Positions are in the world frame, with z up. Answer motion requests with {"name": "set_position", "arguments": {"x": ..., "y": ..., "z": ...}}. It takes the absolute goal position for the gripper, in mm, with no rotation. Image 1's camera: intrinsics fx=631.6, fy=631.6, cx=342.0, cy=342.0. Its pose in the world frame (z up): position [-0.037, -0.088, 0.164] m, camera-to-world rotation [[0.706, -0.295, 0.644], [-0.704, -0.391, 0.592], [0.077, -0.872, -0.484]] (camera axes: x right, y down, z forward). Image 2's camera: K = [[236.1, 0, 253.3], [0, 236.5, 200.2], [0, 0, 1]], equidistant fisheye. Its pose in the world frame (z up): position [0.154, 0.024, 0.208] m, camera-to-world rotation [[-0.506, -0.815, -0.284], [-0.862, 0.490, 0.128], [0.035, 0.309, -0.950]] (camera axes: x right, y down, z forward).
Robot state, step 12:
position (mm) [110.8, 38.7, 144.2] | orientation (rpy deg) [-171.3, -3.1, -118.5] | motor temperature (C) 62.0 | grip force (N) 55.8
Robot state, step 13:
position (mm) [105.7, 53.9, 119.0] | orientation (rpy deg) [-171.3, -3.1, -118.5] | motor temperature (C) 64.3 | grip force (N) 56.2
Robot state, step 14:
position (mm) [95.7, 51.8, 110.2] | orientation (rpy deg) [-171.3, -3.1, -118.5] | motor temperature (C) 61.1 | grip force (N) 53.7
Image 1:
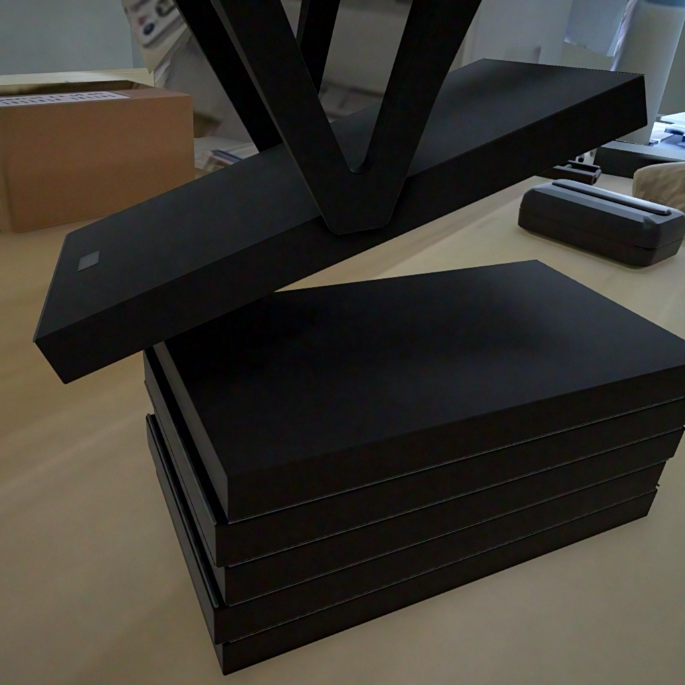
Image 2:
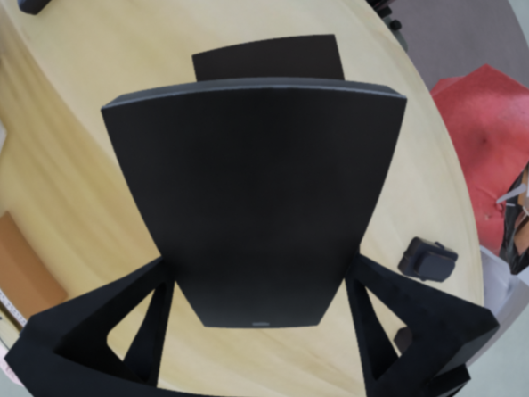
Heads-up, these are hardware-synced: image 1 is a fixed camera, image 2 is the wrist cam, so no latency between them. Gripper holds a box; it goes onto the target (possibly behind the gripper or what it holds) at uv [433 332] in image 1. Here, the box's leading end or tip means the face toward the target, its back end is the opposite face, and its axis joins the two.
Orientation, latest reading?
[-171.3, -3.1, -118.5]
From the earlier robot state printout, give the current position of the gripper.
[95.7, 51.8, 110.2]
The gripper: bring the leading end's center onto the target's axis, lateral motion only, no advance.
{"name": "set_position", "arguments": {"x": 113.8, "y": 16.4, "z": 110.2}}
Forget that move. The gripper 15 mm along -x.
{"name": "set_position", "arguments": {"x": 80.7, "y": 51.8, "z": 110.2}}
